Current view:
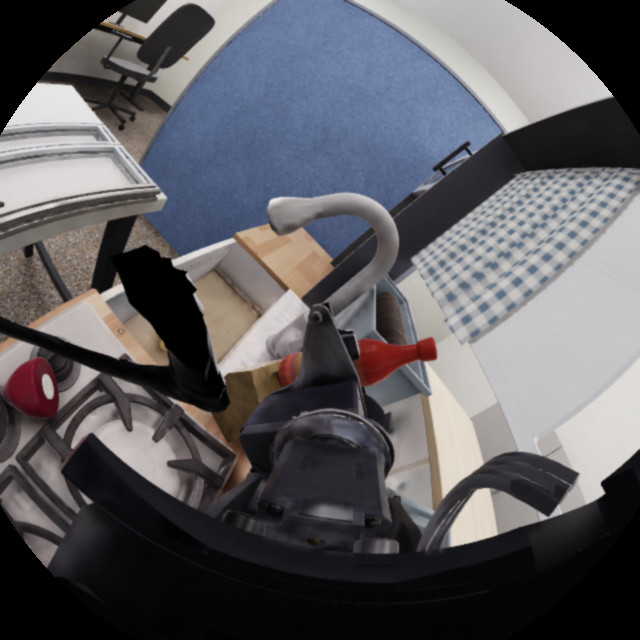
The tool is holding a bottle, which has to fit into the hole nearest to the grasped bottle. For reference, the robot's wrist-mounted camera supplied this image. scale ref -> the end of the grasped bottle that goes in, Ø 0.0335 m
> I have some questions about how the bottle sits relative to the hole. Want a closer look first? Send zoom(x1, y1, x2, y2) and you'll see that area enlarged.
zoom(210, 240, 480, 510)
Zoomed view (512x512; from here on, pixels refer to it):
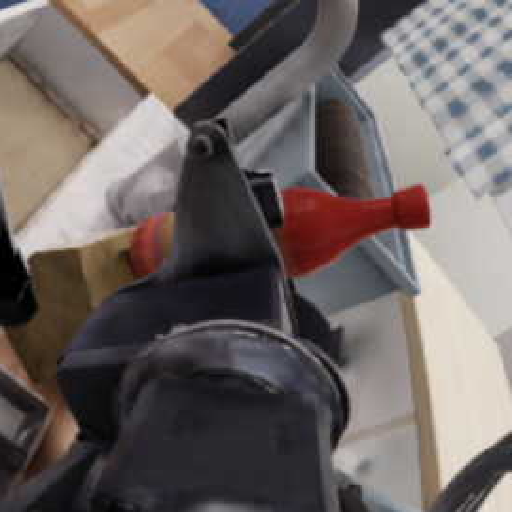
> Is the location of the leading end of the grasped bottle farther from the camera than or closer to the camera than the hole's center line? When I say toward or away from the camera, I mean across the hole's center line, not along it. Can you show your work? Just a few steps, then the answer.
Leading end at [146, 257], hole at [132, 283]
Gap along the axis ≈ 22.1 mm
Pushed straight in, it lands at [106, 261]
Its miss has a component of 23.2 px closer to the camera
Scale that way ≈ 1.36 px/mm
Offset = 23.2 / 1.36 = 17.1 mm
Answer: Closer
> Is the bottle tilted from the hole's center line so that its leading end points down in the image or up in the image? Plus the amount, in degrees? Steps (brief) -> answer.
Leading end at [146, 257]
50 mm back along its center line: [258, 239]
If it were straight, that would be at [255, 243]
The difference has a component of 4.0 px up in the image
At about 2.64 px/mm, that's 4.0 / 2.64 = 1.5 mm
Its tail end leans asin(1.5 / 50) = 2° that way, so its leading end points down in the image
Answer: 2° down
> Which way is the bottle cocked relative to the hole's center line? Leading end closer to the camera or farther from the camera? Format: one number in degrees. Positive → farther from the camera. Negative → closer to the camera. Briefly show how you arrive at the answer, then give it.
Leading end at [146, 257]
50 mm back along its center line: [258, 239]
If it were straight, that would be at [255, 243]
The difference has a component of 4.3 px farther from the camera
At about 1.03 px/mm, that's 4.3 / 1.03 = 4.2 mm
Its tail end leans asin(4.2 / 50) = 5° that way, so its leading end points closer to the camera
Answer: -5
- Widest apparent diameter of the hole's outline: 71 px
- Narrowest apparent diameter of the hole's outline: 44 px
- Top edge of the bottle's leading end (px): [142, 224]
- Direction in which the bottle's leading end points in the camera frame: [-0.90, 0.22, 0.36]
